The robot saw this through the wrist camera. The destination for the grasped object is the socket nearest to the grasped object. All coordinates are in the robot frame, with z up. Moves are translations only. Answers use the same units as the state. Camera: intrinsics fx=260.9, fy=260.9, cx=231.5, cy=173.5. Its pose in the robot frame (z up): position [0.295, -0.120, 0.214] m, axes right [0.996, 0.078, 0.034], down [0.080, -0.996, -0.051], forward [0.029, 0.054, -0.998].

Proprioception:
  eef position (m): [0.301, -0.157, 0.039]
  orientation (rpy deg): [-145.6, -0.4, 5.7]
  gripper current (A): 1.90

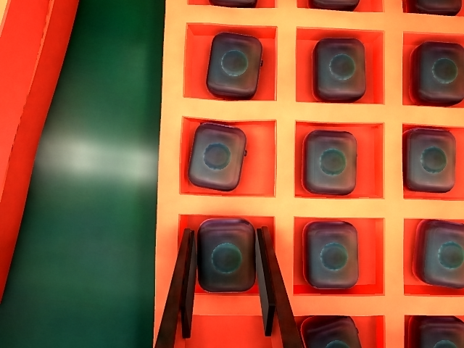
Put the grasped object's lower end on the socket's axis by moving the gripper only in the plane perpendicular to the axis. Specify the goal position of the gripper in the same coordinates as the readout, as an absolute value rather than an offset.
[0.301, -0.159, 0.039]

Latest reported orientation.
[-145.6, -0.4, 5.7]

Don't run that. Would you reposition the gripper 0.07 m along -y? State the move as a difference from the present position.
[0.000, -0.070, 0.000]
